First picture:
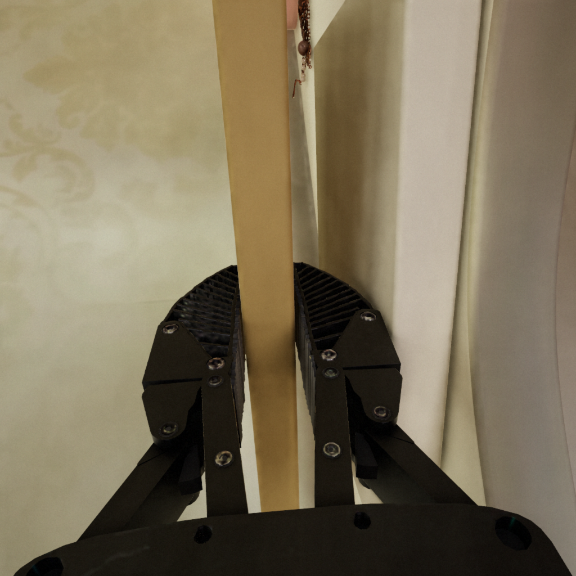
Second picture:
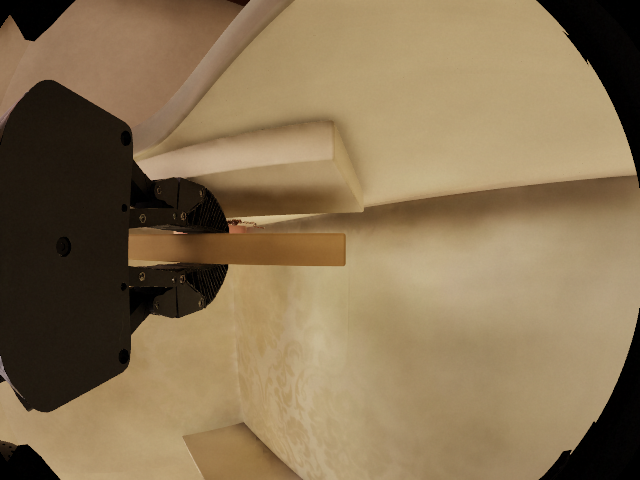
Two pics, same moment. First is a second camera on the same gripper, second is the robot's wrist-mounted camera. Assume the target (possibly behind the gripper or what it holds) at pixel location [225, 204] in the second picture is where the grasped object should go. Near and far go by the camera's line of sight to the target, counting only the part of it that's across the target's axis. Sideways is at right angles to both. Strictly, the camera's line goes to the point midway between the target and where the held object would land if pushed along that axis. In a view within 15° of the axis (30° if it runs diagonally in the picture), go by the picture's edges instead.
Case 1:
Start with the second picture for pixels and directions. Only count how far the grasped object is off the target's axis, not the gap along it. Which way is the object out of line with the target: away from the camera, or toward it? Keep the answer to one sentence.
It is out of line away from the camera.
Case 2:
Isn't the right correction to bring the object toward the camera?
Yes
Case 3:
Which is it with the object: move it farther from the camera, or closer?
Move it closer to the camera, 16 mm.
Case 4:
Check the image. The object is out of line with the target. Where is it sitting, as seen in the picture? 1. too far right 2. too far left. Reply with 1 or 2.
1
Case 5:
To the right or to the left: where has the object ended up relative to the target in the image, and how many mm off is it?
To the right, 3 mm
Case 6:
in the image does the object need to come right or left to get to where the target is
left
